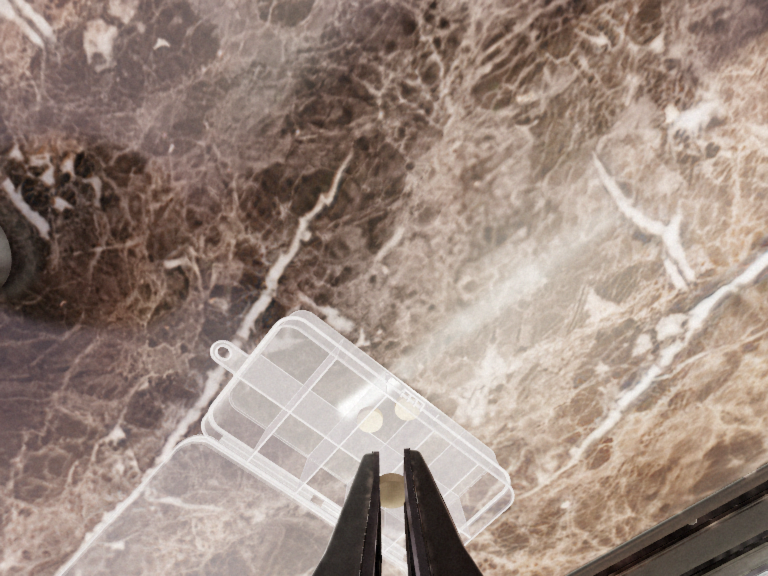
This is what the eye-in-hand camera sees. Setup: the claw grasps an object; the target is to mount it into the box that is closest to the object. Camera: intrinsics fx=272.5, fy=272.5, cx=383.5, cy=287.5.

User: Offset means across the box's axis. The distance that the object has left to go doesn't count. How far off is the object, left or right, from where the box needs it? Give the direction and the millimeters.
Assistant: 1.5 mm right

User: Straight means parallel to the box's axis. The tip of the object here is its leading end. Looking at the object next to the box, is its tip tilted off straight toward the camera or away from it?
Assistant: Its tip is tilted off toward the camera.

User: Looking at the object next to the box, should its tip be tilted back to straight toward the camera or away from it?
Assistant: Its tip should be tilted back away from the camera.

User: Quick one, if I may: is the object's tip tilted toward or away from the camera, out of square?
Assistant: Toward
